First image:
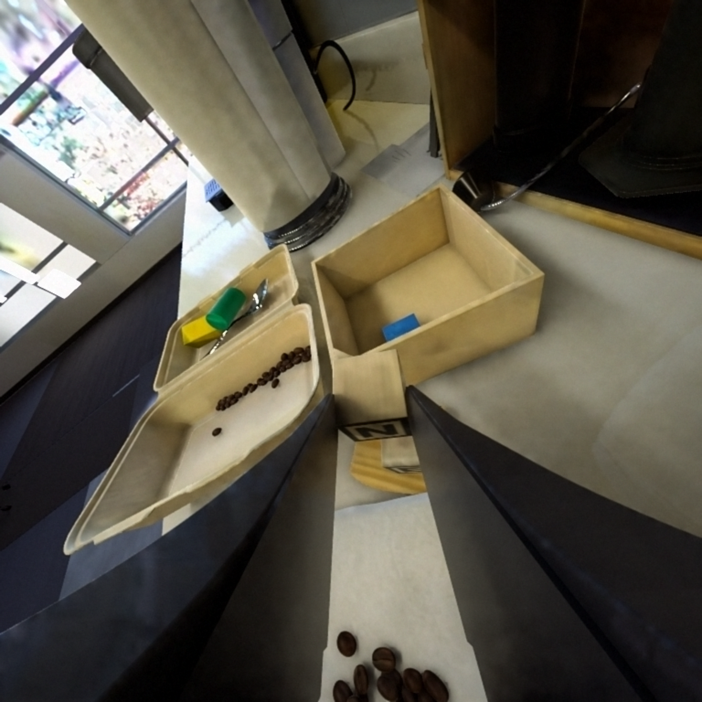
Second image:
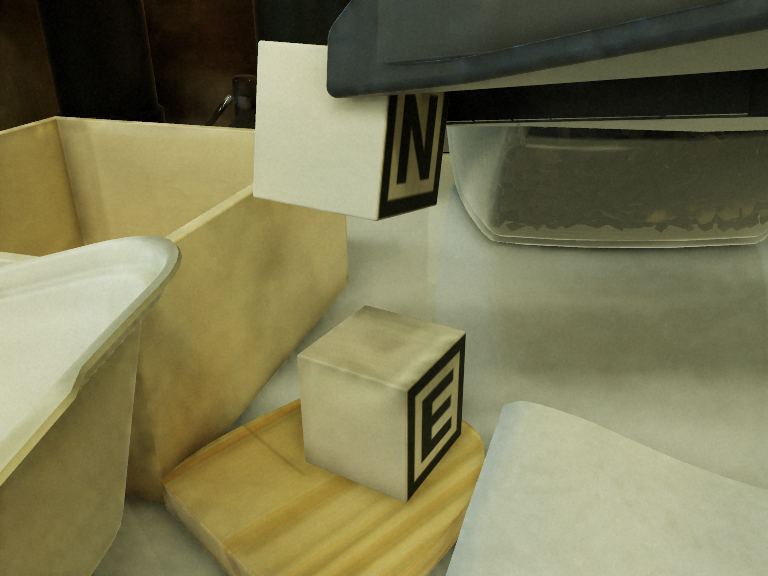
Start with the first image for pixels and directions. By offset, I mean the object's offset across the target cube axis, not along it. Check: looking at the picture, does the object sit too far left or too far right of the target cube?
Too far left

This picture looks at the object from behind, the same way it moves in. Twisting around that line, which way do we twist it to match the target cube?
Clockwise.

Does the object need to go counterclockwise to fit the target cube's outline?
No

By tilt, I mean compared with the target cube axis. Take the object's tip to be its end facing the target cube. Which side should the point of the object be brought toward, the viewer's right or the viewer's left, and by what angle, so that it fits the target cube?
The viewer's right, 11°

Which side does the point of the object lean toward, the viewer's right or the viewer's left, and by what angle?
The viewer's left, 11°

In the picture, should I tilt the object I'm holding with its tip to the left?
No

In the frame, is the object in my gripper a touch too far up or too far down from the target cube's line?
up

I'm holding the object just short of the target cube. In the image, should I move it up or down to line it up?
down

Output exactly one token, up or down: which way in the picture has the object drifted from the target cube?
up
